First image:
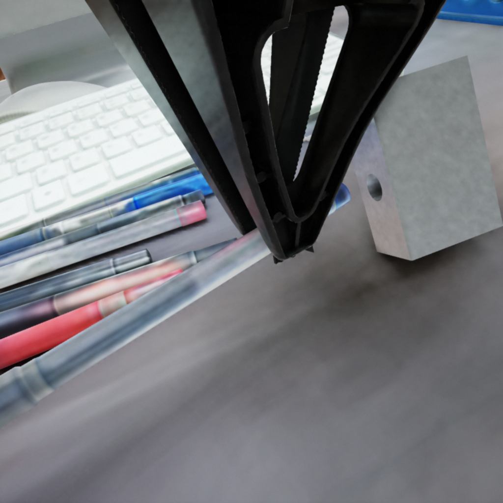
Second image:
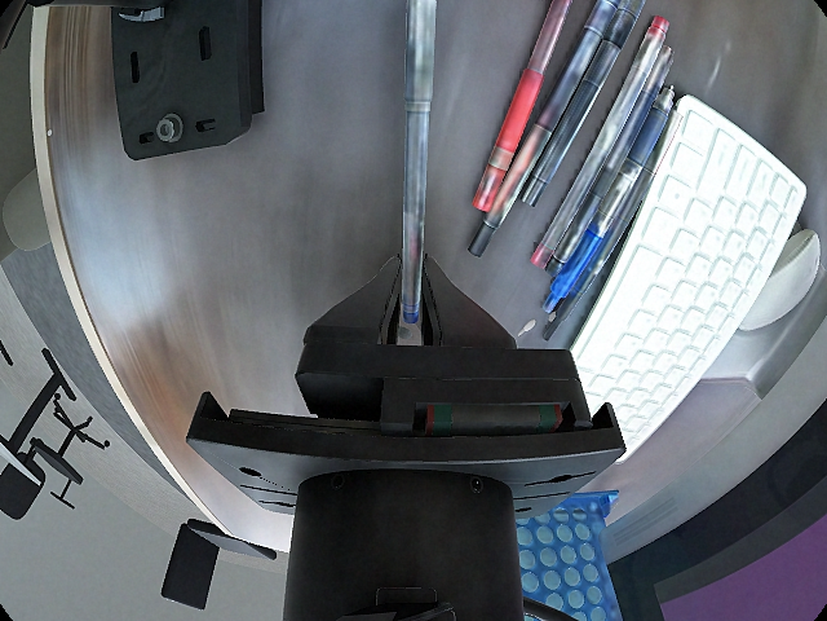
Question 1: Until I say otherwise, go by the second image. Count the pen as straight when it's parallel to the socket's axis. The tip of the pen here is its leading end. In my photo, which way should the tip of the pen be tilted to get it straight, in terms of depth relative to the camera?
Toward the camera
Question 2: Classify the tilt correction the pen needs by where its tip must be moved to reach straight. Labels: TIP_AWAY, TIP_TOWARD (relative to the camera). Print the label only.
TIP_TOWARD
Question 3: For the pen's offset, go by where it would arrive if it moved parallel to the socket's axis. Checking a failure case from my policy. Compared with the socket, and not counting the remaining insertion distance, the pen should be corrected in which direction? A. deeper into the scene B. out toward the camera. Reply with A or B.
A
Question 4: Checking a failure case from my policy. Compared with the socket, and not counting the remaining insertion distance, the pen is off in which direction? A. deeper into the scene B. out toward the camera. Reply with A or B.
B
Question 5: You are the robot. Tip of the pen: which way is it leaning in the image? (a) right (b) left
a
